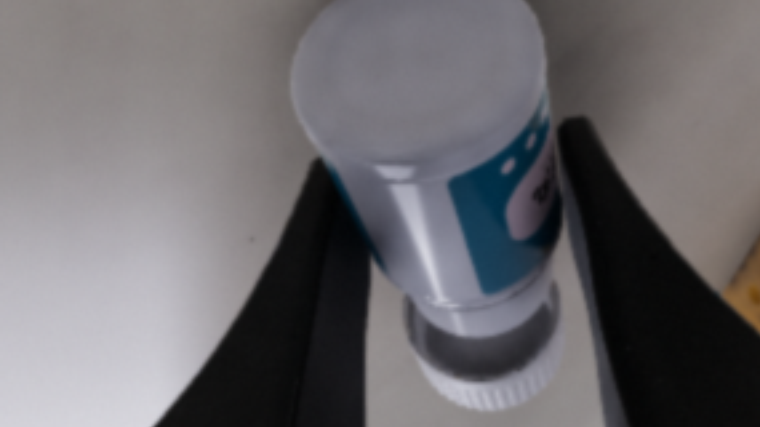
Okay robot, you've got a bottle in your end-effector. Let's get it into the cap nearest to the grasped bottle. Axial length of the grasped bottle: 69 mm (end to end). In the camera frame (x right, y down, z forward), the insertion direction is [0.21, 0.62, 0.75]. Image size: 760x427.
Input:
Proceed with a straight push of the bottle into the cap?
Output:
Not yet. Shift the bottle 2.2 mm to the left. Then slide it straight in.
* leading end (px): (478, 265)
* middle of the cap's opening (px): (479, 303)
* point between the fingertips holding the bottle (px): (453, 170)
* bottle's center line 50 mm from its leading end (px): (433, 123)
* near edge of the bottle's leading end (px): (500, 333)
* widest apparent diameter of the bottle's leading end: 149 px
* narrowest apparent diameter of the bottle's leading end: 134 px
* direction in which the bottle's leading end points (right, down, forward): [0.21, 0.61, 0.76]
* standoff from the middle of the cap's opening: 17.0 mm
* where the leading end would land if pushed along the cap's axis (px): (489, 301)
